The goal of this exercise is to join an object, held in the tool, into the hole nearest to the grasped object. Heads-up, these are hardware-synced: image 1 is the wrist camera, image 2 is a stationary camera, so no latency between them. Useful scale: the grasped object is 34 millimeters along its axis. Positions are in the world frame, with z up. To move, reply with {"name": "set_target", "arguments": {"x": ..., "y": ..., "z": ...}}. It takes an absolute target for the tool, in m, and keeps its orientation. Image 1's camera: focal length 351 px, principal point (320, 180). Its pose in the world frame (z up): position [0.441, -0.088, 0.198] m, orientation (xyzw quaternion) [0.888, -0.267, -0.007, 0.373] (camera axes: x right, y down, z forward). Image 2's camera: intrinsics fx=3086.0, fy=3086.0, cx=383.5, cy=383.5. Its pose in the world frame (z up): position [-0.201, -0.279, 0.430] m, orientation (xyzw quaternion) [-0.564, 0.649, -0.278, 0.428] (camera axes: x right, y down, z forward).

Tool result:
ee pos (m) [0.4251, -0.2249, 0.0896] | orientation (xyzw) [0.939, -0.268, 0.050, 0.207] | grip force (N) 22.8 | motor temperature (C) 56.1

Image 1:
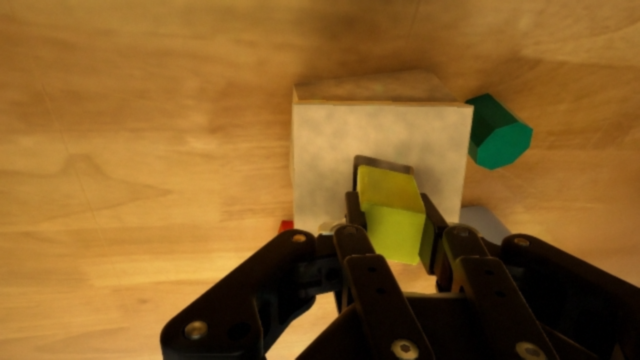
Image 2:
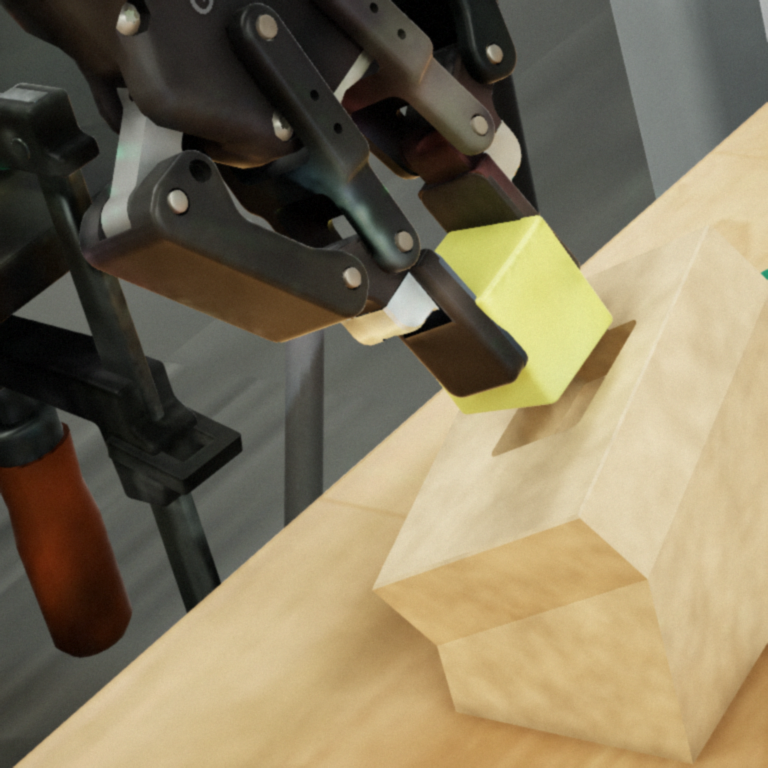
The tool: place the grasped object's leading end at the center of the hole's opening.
{"name": "set_target", "arguments": {"x": 0.4251, "y": -0.2293, "z": 0.0826}}
